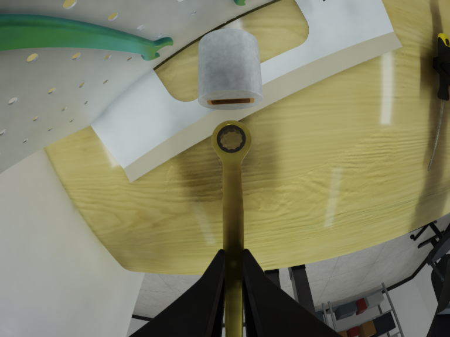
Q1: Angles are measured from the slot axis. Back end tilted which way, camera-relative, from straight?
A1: Toward the camera.
